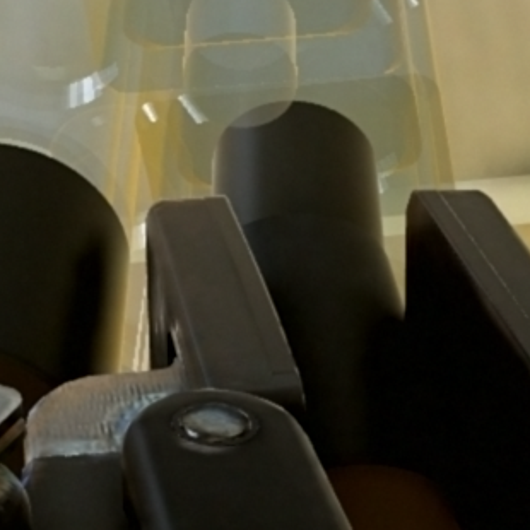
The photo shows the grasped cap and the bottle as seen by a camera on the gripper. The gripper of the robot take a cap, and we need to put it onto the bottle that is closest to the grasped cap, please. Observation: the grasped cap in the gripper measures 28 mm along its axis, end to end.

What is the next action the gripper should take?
Swing the cap's back end 9.8 degrees left and 6.6 degrees to the near side, pivoting on its leading end. Move the cap 5.0 mm left. Then guide it straight on.
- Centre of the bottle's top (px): (239,80)
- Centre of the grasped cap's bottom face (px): (289,289)
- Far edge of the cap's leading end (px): (287,362)
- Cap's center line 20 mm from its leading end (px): (334,467)
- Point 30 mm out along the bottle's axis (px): (236,257)

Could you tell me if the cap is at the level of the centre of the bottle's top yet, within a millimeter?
No
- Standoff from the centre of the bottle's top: 33.4 mm
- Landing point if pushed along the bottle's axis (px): (285,87)
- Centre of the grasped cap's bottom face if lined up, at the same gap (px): (235,280)
